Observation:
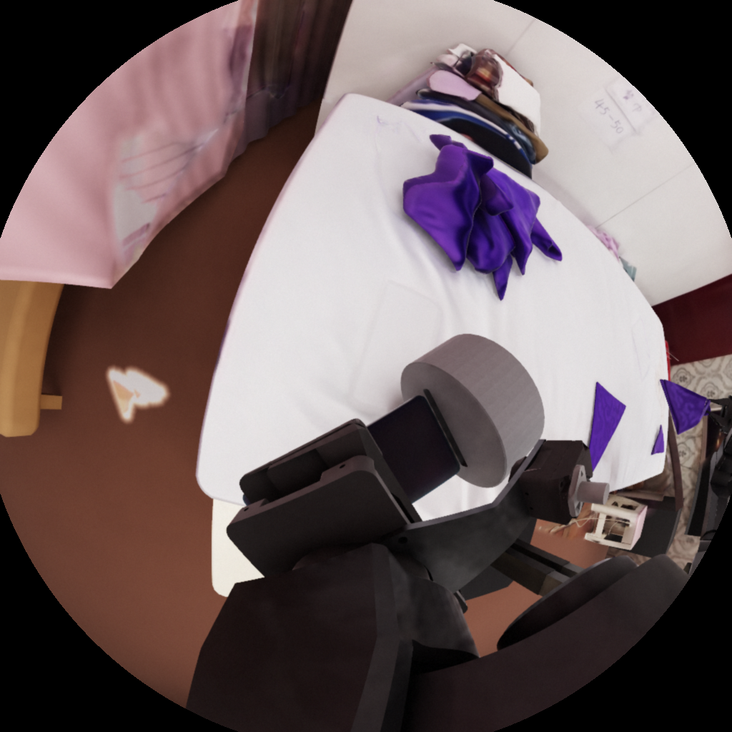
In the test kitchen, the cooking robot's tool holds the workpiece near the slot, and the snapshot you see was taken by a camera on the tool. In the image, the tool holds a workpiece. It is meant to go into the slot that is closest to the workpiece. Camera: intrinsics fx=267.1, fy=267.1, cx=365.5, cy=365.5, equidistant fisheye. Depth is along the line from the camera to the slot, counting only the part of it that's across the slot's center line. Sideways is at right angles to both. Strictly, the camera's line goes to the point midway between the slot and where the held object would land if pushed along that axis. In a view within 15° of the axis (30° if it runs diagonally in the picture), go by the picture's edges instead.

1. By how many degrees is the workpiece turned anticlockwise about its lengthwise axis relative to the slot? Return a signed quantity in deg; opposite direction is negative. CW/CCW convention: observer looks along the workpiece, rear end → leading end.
-2
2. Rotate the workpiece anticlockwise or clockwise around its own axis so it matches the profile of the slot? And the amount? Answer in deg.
2° anticlockwise
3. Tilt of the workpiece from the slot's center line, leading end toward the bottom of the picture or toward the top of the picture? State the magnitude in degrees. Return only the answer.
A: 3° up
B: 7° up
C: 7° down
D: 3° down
D
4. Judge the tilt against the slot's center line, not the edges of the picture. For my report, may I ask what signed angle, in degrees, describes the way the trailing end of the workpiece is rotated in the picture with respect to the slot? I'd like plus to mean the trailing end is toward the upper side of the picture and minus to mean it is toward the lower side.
+3°
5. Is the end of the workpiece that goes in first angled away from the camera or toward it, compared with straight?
toward
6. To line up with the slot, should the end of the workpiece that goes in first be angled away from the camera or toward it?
away
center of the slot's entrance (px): (446, 430)
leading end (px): (442, 433)
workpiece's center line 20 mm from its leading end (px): (421, 447)
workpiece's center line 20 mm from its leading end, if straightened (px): (422, 448)
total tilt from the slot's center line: 8°
